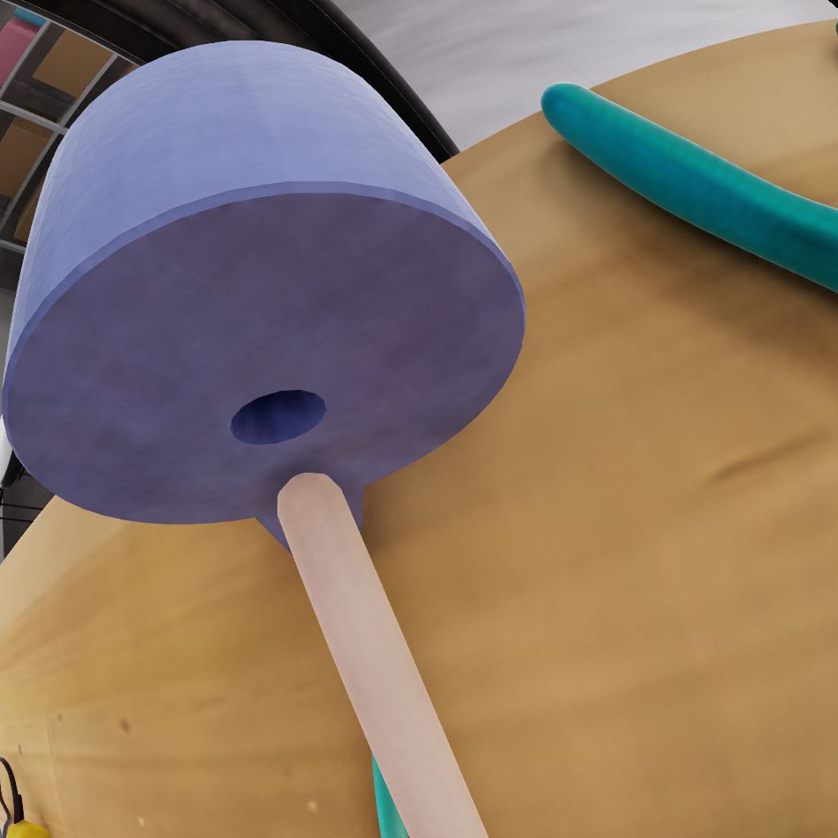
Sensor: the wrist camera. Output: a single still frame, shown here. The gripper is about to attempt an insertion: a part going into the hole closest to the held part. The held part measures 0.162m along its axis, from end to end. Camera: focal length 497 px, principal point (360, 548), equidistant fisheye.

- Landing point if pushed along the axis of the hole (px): (294, 457)
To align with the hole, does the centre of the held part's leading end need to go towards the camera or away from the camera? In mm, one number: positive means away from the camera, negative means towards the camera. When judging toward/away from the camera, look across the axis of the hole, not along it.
-9.2
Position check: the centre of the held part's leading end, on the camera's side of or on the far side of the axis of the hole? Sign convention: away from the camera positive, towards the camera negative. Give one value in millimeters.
+9.2
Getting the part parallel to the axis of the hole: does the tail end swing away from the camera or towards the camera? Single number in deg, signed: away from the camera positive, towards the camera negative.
0
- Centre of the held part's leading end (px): (299, 478)
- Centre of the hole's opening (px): (278, 419)
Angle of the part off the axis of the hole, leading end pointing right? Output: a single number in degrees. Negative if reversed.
-7
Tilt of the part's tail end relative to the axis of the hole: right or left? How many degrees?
Right, 7°
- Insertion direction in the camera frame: [-0.28, -0.93, 0.25]
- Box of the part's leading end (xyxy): [273, 463, 325, 493]
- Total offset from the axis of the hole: 9.2 mm
